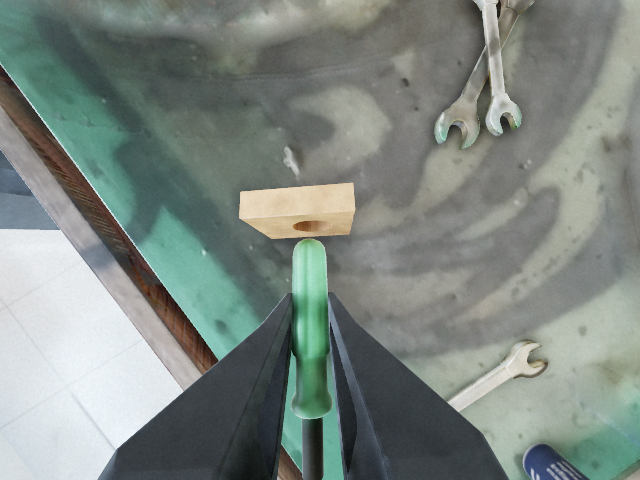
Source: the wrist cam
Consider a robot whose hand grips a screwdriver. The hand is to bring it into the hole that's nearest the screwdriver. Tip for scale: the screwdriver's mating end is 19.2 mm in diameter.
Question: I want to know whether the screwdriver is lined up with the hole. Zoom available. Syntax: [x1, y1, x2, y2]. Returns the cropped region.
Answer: [200, 180, 360, 340]
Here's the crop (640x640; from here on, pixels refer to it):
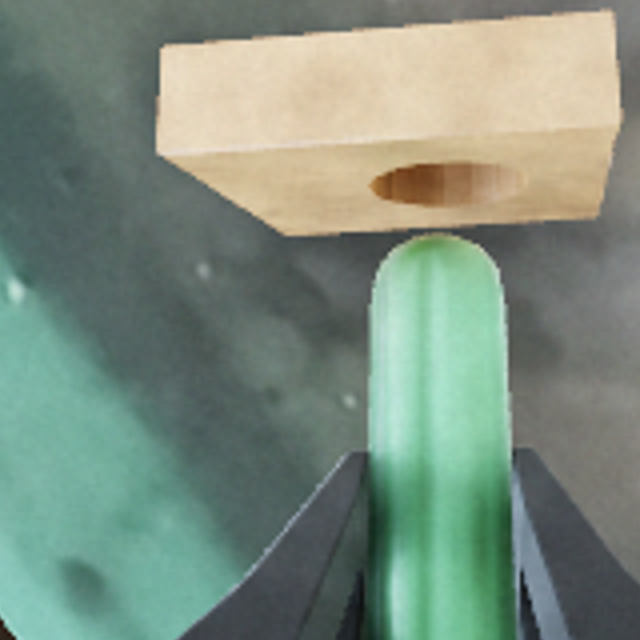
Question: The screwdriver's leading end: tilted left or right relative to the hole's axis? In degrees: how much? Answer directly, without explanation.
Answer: right, 1 degree
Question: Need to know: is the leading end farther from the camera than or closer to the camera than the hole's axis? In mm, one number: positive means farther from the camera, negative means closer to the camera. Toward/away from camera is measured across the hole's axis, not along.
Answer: 2.7
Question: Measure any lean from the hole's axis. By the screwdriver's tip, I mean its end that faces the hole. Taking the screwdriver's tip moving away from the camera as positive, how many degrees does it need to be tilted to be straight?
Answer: -7°
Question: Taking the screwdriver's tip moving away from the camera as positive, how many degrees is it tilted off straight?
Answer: 7°
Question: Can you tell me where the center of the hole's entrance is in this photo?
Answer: (449, 186)
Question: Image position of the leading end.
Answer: (437, 241)
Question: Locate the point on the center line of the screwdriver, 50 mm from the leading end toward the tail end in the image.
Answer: (443, 604)
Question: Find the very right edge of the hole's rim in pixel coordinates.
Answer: (528, 184)
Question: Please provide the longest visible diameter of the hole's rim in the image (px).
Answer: 159 px
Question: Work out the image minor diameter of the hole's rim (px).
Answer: 45 px
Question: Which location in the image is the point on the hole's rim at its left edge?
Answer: (369, 188)
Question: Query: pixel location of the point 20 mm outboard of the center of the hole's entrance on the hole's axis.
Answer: (453, 319)
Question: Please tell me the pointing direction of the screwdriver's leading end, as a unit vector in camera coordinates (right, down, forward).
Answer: [-0.03, -0.94, 0.34]
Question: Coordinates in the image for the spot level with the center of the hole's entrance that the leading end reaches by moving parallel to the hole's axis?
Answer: (436, 191)
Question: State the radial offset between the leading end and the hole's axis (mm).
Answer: 3.4 mm
